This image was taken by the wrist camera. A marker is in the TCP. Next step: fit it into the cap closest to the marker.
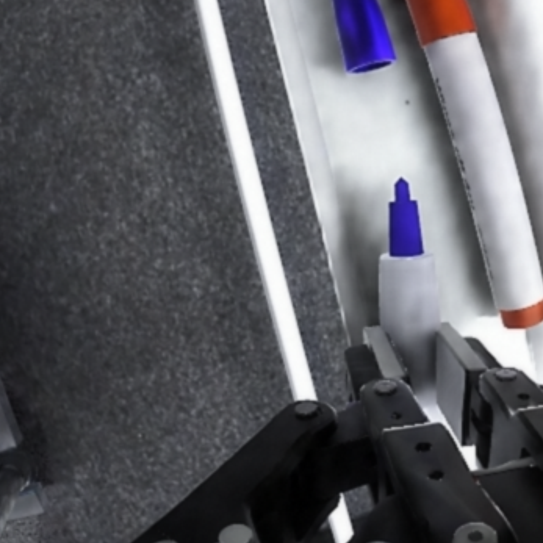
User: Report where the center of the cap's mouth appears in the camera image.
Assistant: (371, 67)

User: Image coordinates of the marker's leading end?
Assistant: (400, 176)

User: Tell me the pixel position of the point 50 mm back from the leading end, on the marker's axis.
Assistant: (411, 347)

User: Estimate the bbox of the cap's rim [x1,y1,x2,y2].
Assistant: [352, 61, 391, 72]

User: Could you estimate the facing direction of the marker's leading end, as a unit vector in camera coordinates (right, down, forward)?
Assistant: [-0.09, -0.99, -0.14]

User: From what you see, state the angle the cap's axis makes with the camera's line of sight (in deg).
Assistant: 80.6°

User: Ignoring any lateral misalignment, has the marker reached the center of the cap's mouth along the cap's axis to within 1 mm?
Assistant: no

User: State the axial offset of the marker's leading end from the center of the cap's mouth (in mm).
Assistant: 33.3 mm

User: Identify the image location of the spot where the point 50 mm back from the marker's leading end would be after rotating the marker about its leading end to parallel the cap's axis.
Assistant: (436, 343)

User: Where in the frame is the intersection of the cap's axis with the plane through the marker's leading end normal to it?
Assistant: (398, 176)

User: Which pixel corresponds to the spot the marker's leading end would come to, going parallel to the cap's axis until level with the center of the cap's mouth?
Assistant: (372, 62)

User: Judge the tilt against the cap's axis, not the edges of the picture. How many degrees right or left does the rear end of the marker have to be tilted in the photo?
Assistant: 8.6° right.

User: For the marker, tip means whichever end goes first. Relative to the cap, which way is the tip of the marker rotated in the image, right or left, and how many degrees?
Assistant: Right, 8.6 degrees

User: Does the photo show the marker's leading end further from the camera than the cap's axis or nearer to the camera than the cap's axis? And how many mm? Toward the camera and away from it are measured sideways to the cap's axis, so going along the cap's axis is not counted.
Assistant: Hard to tell from this view: somewhere between 13.0 mm nearer and 0.0 mm. I'd look again from closer, or from another side.
